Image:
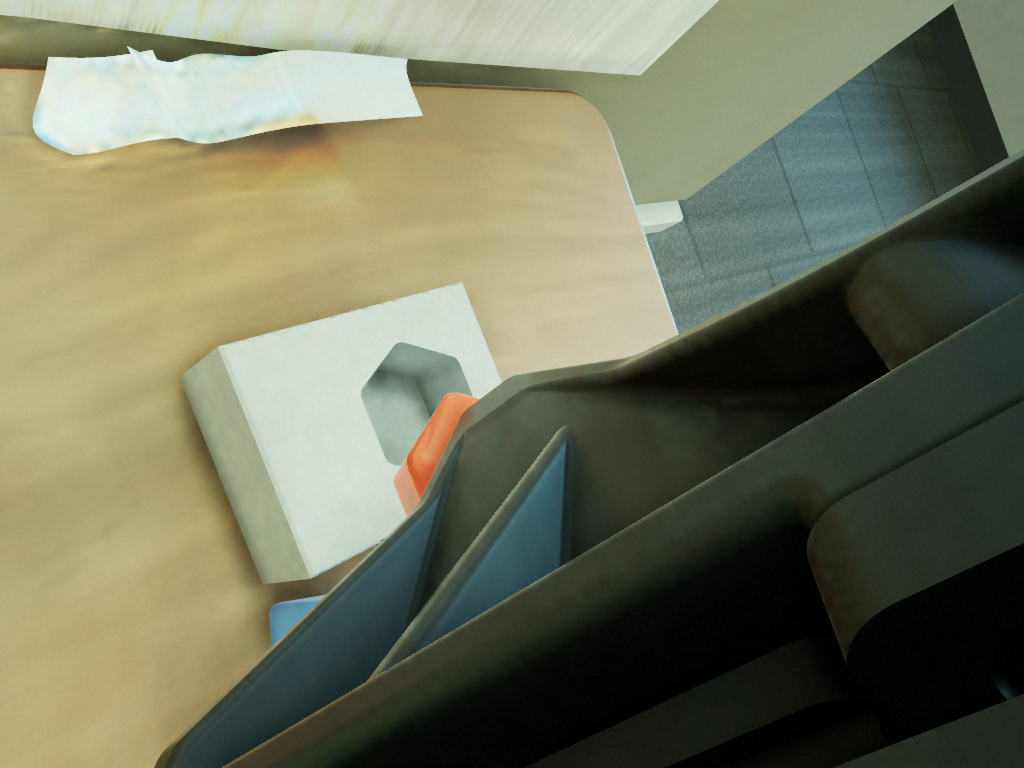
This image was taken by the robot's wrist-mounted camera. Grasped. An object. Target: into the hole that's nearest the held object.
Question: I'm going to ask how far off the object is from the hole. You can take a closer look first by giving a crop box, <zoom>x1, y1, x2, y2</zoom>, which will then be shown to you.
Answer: <zoom>80, 210, 610, 740</zoom>
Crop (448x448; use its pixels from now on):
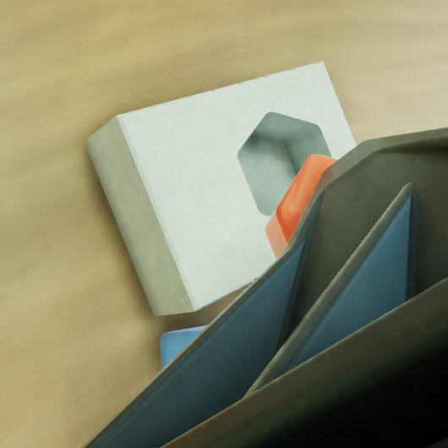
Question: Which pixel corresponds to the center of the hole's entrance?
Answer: (291, 167)
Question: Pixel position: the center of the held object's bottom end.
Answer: (294, 234)
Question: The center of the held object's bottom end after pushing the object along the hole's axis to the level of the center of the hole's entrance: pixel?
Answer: (238, 248)
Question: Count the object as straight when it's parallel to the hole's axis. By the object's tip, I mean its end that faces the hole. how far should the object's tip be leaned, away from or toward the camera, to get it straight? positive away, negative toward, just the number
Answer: +4°
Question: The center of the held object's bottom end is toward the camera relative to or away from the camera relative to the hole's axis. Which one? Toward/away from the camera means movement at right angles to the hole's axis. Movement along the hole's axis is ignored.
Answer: Toward
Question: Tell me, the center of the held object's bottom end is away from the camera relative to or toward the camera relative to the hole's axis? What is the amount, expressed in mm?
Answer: 22.1 mm toward
